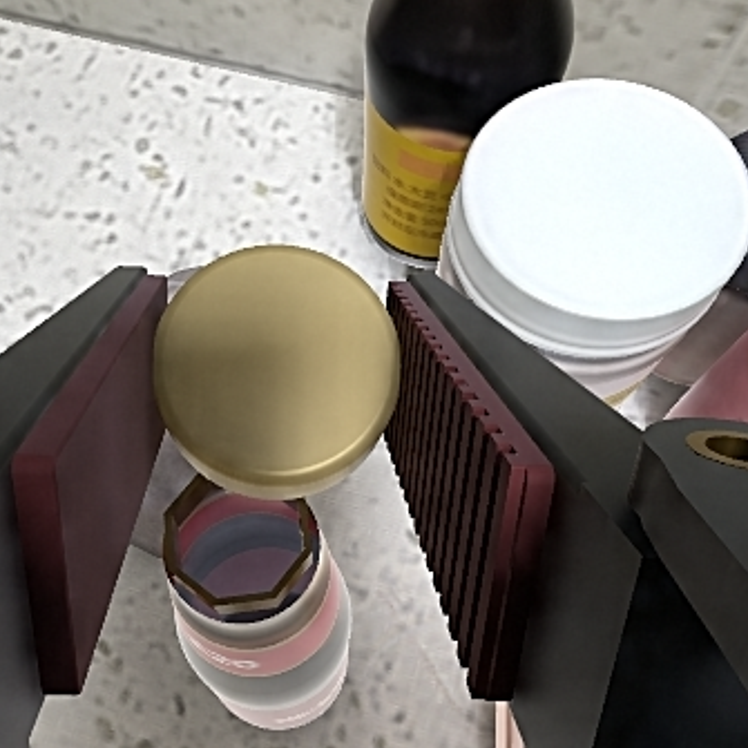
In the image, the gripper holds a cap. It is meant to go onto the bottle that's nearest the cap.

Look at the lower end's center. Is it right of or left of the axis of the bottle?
Right
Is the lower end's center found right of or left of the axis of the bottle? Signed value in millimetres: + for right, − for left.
10.7
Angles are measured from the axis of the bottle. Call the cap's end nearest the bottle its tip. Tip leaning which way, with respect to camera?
Away from the camera.
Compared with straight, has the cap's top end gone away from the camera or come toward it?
Toward
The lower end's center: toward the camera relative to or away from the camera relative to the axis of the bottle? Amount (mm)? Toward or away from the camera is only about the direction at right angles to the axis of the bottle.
Away, 9.8 mm
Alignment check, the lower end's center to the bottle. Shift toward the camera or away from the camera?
Toward
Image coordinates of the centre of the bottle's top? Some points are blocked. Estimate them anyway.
[237, 532]
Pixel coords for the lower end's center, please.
[275, 386]
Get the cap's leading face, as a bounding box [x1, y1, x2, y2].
[159, 277, 391, 501]
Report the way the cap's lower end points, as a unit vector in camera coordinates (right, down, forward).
[-0.03, 0.15, 0.99]
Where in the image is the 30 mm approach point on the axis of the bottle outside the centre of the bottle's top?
[218, 475]
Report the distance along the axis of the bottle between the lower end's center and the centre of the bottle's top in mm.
35.0 mm
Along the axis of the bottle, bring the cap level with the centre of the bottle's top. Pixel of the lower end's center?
[284, 471]
